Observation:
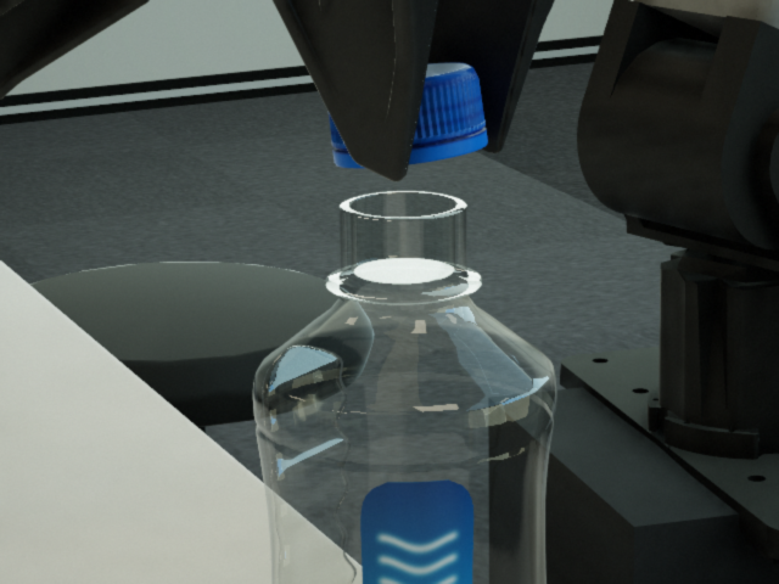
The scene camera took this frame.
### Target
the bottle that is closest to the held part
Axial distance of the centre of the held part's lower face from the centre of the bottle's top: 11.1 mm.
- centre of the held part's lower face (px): (411, 153)
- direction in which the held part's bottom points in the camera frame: [0.13, 0.97, 0.19]
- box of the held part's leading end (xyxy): [335, 139, 488, 168]

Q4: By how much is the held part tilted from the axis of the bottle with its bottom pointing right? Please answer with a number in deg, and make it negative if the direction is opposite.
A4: 7

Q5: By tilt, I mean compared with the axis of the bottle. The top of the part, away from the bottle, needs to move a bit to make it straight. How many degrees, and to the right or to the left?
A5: 7° to the right
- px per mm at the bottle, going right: 4.8

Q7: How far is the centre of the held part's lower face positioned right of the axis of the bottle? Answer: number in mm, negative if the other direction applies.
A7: 2

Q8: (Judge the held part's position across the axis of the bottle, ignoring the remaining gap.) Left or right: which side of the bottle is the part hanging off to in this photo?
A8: right

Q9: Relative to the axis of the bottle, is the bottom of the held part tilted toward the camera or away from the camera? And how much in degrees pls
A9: toward, 4 degrees
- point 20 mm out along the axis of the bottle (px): (401, 109)
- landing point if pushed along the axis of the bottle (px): (411, 205)
